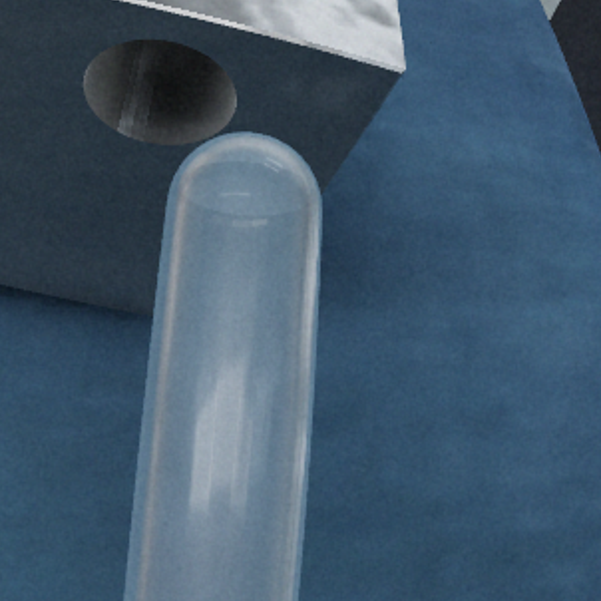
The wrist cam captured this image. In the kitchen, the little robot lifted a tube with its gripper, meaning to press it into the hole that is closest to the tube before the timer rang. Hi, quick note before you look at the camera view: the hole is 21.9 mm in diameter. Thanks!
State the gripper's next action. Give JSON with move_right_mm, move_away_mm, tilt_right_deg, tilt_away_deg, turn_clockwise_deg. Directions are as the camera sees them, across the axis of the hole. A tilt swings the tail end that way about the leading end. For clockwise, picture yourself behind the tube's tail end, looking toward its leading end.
{"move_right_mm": -13.5, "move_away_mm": -2.6, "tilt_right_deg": -1, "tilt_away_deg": -12, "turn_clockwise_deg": 0}

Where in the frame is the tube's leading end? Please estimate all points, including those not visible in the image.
(249, 140)

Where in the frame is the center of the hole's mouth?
(159, 96)

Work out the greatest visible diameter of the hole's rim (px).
154

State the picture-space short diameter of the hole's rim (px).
103

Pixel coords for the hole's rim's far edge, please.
(156, 143)

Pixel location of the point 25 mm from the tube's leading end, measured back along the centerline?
(236, 314)

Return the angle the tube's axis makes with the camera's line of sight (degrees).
63.1

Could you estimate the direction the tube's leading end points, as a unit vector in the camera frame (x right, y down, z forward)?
[0.09, -0.92, 0.38]

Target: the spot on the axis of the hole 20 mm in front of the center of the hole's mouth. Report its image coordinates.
(136, 214)

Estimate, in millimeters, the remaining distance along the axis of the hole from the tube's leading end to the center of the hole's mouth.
4 mm

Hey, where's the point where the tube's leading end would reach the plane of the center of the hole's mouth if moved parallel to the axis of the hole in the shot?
(251, 120)

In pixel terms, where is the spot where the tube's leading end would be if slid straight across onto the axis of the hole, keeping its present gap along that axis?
(155, 115)
